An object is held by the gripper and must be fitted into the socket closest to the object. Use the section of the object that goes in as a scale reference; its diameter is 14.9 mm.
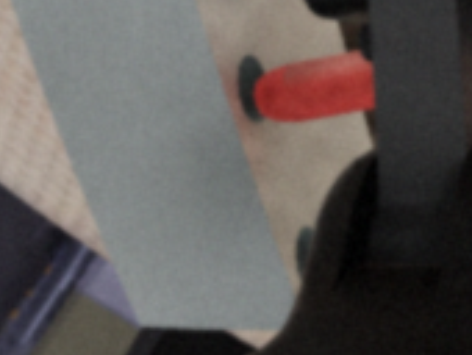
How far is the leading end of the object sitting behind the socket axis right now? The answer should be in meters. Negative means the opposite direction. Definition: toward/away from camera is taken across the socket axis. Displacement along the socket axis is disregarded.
0.0015
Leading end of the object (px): (261, 98)
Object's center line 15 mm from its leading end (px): (317, 89)
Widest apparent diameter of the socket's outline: 70 px
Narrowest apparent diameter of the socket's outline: 30 px
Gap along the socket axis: 0.0011 m
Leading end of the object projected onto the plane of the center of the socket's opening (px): (257, 98)
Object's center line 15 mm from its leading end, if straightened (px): (317, 90)
